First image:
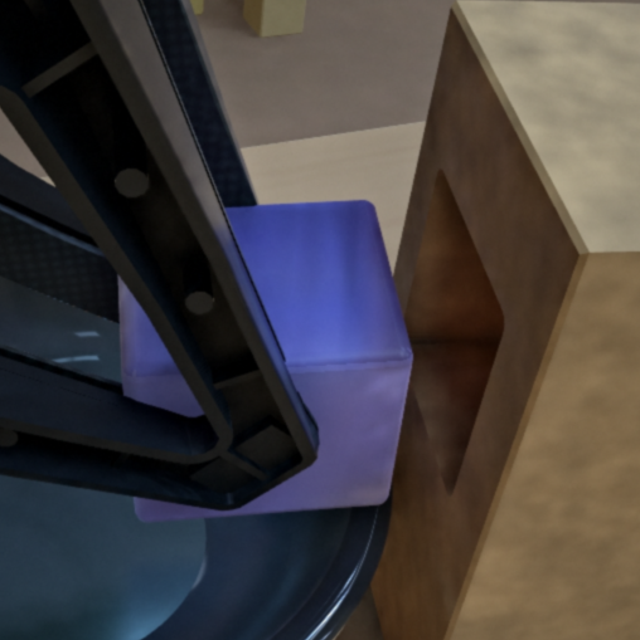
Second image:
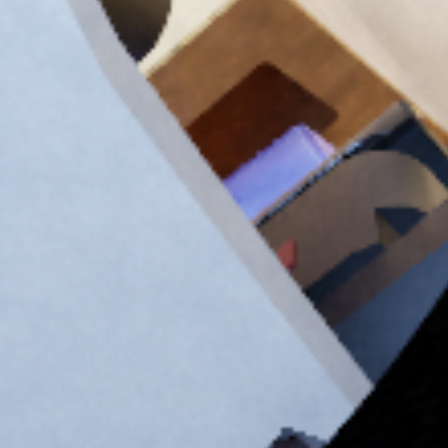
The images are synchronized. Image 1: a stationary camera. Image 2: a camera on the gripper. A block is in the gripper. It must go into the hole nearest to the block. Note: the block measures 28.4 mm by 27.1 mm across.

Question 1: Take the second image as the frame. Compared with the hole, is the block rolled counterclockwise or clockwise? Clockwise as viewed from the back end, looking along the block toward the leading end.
Clockwise
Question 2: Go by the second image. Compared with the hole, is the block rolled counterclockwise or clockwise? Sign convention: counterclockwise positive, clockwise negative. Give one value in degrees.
-3
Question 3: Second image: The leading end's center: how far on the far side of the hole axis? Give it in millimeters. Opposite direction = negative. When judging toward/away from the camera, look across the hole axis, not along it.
+6
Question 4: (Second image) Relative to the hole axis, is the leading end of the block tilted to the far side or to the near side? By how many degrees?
Near side, 4°
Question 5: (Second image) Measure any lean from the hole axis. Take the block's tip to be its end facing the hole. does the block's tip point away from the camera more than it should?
no
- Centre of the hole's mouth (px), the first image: (444, 333)
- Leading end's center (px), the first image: (382, 353)
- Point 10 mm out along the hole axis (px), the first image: (364, 335)
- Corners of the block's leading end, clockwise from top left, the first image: (375, 194), (417, 356), (389, 508), (355, 350)
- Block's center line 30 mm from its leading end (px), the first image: (138, 368)
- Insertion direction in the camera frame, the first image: [0.98, -0.04, 0.18]
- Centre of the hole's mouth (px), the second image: (240, 145)
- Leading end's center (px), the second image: (263, 190)
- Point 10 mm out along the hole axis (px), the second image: (270, 191)
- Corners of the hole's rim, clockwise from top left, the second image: (127, 176), (265, 59), (342, 115), (219, 218)
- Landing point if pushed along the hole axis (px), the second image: (244, 162)
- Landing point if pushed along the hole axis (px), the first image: (432, 351)
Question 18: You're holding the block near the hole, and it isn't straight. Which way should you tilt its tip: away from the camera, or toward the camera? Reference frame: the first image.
away
